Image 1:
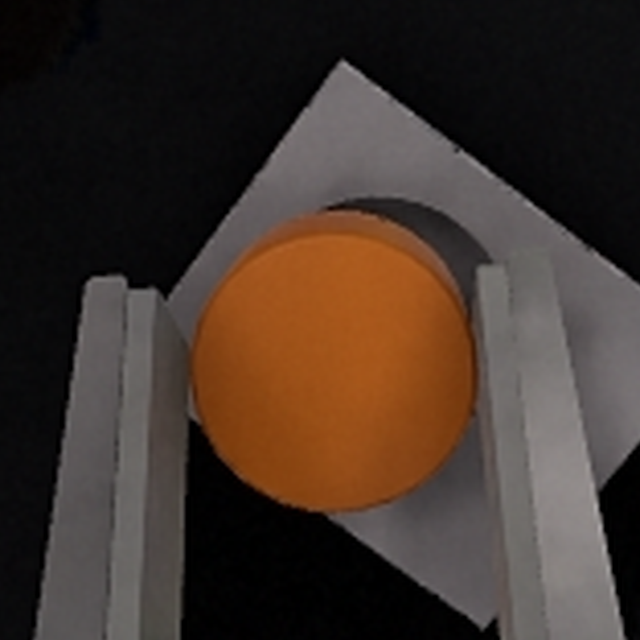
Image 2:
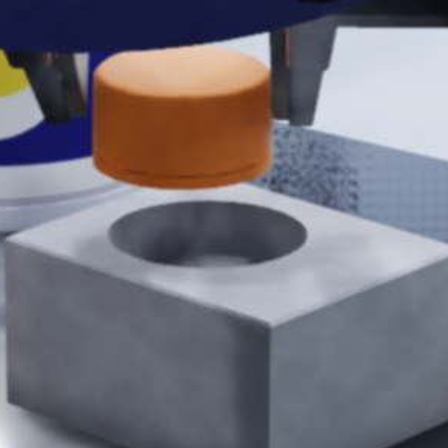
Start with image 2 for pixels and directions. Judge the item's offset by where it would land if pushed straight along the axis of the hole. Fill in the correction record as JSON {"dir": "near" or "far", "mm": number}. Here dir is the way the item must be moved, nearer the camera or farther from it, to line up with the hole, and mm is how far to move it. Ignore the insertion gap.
{"dir": "near", "mm": 2.0}

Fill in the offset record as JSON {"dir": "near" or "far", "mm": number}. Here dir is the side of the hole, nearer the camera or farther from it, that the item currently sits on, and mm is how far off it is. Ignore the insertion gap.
{"dir": "far", "mm": 2.0}

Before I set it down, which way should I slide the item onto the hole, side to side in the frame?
Right
